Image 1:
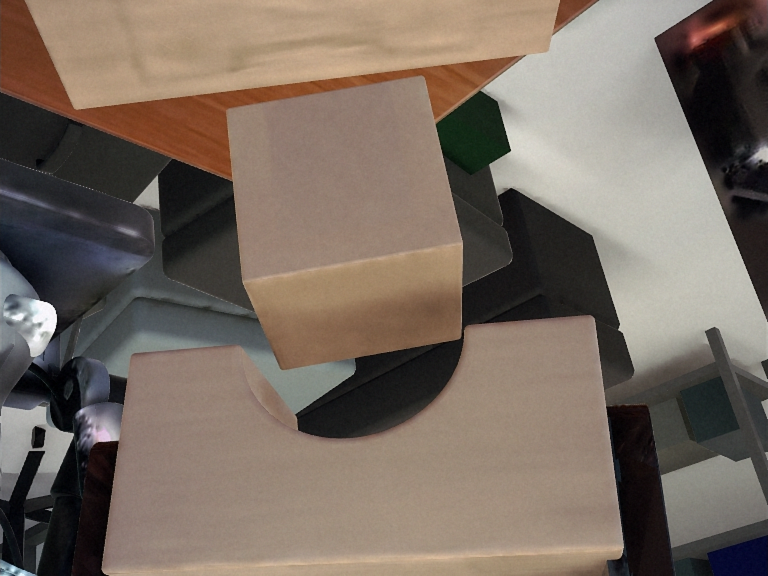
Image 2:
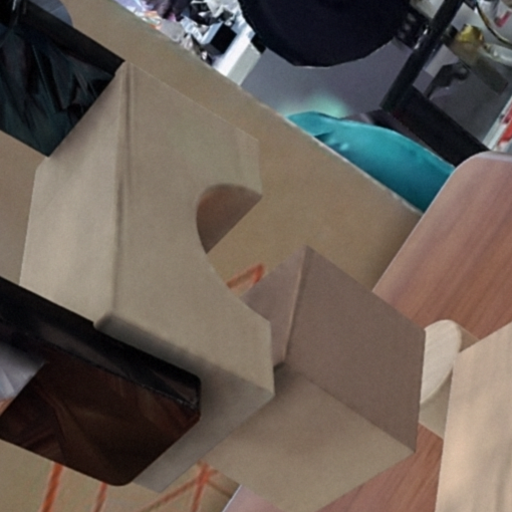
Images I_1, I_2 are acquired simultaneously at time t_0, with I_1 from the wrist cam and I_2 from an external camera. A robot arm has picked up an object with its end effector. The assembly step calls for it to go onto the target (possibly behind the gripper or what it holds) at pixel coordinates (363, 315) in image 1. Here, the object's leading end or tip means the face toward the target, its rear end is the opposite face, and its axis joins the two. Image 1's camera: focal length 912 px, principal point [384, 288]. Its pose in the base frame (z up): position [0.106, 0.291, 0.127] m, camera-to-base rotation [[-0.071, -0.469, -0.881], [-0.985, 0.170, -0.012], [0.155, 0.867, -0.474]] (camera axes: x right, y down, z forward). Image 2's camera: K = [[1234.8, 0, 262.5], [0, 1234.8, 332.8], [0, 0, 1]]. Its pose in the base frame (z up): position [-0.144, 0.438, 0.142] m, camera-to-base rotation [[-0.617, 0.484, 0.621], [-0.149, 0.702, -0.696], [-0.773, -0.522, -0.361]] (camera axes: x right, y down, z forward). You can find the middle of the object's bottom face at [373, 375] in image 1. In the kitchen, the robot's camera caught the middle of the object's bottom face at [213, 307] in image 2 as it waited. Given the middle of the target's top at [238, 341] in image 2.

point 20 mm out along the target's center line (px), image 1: [385, 448]
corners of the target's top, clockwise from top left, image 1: [239, 282], [465, 243], [464, 342], [279, 374]
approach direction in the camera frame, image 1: [-0.16, -0.87, 0.47]
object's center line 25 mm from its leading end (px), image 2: [86, 240]
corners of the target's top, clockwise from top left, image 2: [201, 324], [305, 238], [281, 361], [170, 445]
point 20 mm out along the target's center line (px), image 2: [143, 278]
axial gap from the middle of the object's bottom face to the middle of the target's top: 0.0079 m
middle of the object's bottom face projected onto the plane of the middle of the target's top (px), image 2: [250, 331]
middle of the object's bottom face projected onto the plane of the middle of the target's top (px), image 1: [365, 325]
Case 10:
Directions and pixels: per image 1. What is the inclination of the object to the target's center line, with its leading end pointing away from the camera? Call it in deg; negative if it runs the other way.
-1
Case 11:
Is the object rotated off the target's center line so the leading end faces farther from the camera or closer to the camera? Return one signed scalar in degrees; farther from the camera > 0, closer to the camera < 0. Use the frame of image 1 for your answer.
-1
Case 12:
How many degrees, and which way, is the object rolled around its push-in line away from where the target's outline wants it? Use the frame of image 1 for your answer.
7° counterclockwise.
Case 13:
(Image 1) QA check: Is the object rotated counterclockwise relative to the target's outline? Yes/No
Yes
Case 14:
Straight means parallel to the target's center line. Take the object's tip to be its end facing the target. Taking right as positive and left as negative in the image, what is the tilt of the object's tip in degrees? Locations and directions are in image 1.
9°
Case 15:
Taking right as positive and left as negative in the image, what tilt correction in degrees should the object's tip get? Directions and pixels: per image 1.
-9°
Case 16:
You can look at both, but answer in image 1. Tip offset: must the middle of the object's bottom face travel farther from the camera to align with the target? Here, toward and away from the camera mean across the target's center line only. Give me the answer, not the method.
no
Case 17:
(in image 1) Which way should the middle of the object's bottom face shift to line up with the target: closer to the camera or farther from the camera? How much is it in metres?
closer, 0.0034 m
